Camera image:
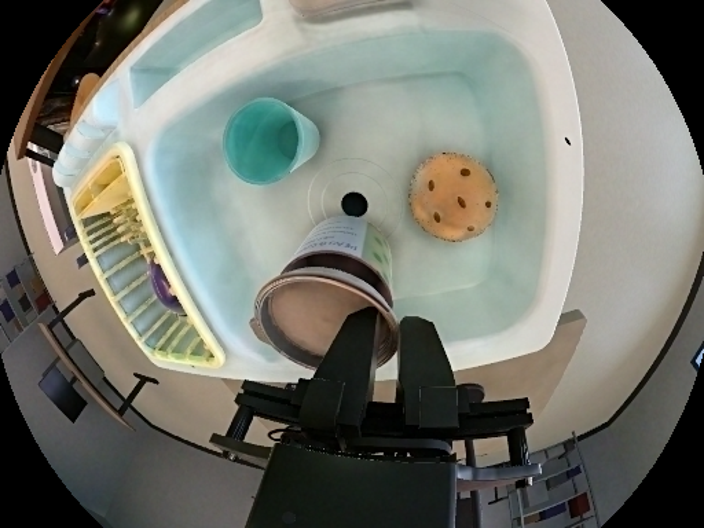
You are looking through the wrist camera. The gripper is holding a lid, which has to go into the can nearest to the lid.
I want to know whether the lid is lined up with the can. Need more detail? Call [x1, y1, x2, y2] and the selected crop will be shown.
[250, 190, 450, 390]
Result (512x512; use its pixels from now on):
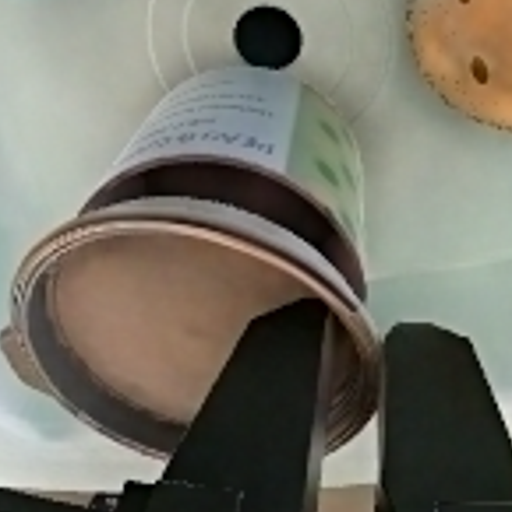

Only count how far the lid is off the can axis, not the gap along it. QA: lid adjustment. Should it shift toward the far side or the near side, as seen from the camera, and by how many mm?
Far side, 6 mm

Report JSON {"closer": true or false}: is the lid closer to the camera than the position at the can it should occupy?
{"closer": true}

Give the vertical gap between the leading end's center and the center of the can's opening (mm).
19 mm

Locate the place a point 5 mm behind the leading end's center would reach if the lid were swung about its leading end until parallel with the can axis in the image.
(193,351)

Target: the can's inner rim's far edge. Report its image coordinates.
(182,386)

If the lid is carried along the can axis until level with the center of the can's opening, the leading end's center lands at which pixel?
(217,272)

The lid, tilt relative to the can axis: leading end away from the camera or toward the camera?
Toward

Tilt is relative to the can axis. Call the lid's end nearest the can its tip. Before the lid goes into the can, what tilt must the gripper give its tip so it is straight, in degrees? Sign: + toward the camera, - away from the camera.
-6°

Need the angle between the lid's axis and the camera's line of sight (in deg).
49°

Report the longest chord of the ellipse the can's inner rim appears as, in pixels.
288 px

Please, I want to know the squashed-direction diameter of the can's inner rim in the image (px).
224 px

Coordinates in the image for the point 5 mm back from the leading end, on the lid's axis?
(192,353)

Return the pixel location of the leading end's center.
(199,332)

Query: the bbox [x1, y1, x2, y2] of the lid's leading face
[45, 196, 365, 429]

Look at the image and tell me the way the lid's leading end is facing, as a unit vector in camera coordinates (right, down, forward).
[0.16, -0.55, 0.82]

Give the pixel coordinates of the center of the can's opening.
(210,293)
